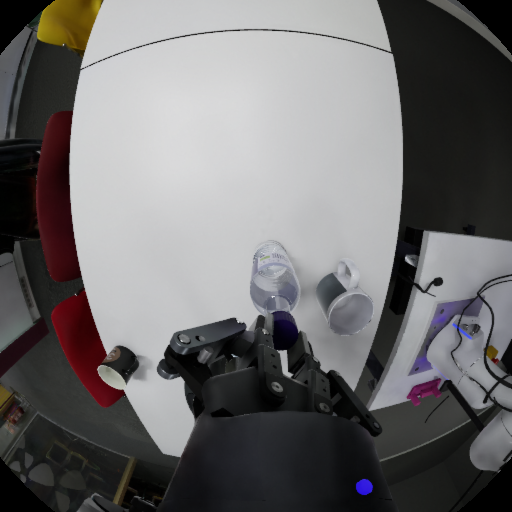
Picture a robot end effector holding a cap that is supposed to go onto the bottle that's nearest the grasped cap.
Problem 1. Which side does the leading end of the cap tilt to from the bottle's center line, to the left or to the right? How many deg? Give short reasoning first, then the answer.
Leading end at (279, 325)
20 mm back along its center line: (280, 333)
If it were straight, that would be at (281, 338)
The difference has a component of 0.1 px to the left
At about 1.17 px/mm, that's 0.1 / 1.17 = 0.1 mm
Its tail end leans asin(0.1 / 20) = 0° that way
Final answer: 0°
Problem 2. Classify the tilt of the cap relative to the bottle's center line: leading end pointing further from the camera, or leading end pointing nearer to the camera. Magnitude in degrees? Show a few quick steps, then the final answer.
If it were straight, the cap would be seen about 35° from end-on
It's seen about 22° from end-on
Its tail end leans 35 - 22 = 13° nearer to the camera, so its leading end points further from the camera
Final answer: 13° further
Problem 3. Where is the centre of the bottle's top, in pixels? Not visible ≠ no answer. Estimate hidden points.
(277, 307)
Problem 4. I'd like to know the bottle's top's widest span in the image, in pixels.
29
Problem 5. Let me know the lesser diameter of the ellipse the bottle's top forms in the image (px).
25
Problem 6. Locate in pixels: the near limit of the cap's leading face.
(277, 310)
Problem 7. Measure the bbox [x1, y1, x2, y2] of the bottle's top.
[263, 294, 292, 319]
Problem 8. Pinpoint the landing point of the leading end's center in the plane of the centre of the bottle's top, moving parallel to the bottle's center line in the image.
(277, 307)
